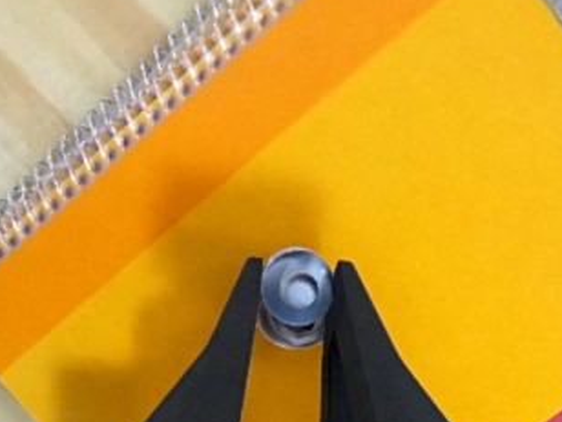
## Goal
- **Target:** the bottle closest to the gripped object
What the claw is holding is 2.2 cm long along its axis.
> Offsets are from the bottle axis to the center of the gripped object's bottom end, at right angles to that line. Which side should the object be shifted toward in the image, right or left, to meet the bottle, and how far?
Right, 1.1 mm
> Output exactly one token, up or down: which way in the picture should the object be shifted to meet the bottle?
down
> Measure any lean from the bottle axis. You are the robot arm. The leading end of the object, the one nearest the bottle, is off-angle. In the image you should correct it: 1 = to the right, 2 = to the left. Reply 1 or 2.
1
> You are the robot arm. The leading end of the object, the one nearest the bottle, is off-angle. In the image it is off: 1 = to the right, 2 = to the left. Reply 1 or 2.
2
